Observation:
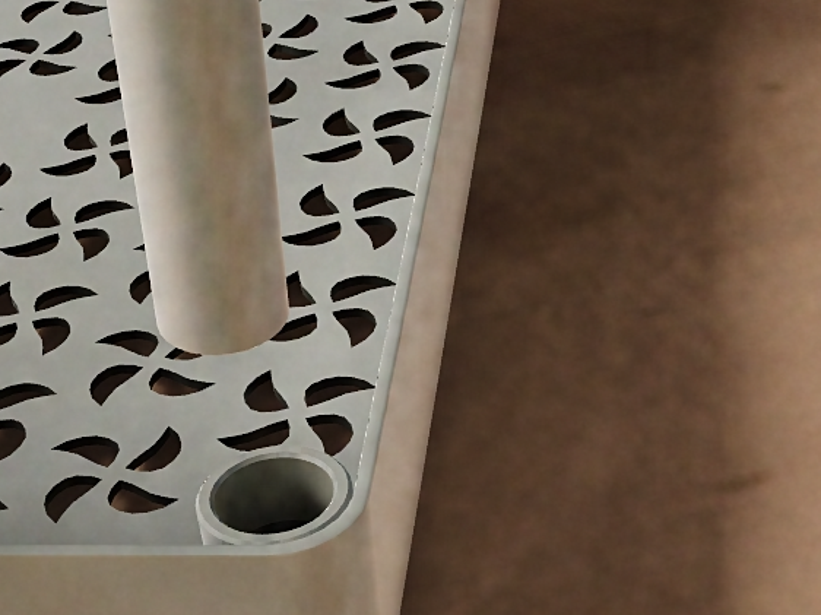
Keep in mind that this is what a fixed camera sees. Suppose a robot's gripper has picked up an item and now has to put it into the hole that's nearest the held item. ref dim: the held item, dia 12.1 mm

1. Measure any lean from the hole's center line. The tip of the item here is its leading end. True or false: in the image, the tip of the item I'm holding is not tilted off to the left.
False
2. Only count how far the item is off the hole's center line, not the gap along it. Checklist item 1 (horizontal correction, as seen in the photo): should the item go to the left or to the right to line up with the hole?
Right
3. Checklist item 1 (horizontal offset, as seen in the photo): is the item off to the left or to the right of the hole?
Left
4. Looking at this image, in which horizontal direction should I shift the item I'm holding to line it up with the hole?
To the right.
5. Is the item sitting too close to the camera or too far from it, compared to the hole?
Too close
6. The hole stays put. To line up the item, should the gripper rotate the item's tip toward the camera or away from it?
Rotate the tip 2° toward the camera.
